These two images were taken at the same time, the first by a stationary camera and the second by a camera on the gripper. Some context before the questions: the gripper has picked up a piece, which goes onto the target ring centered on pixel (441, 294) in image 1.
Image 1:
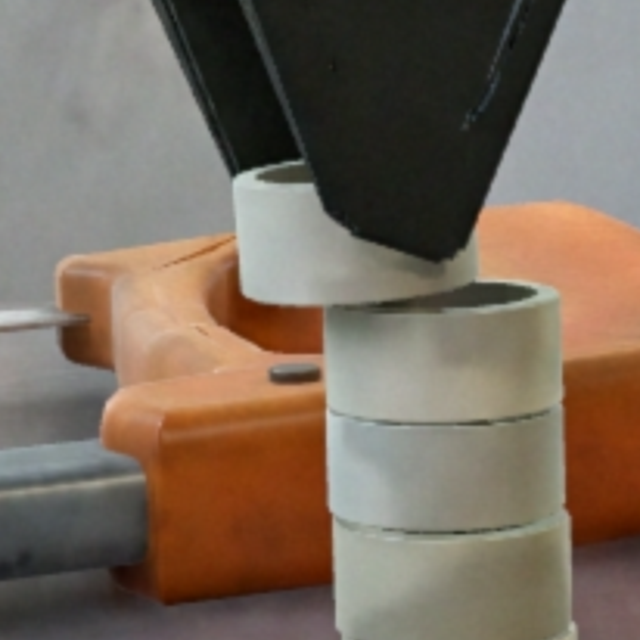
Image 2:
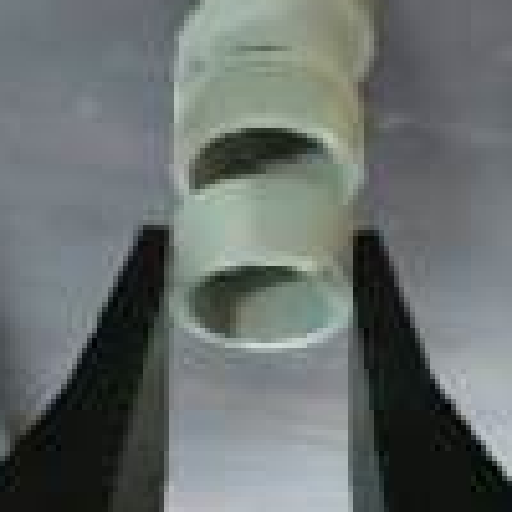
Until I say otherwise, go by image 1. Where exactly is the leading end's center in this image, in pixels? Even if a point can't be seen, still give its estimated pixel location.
(360, 285)

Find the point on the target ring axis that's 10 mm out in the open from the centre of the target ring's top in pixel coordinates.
(439, 182)

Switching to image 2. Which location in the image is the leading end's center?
(265, 227)

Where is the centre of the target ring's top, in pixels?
(267, 177)

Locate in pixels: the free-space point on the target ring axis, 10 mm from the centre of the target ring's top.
(266, 250)

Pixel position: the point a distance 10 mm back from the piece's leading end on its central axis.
(263, 302)

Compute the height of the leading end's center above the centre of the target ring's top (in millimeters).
1.3

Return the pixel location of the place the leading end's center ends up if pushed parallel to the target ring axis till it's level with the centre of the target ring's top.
(265, 218)

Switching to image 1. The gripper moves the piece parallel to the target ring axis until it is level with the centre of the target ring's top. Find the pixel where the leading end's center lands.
(361, 299)

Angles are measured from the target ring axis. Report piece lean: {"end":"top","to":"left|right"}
{"end":"top","to":"left"}

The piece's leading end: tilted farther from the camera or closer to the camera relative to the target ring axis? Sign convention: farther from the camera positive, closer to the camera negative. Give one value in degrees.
1

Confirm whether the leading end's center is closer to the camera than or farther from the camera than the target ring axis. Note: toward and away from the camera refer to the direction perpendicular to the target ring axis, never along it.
closer

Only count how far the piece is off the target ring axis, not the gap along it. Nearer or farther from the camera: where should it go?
farther

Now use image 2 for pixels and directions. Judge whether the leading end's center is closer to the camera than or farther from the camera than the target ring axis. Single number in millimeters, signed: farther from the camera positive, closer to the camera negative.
7.6
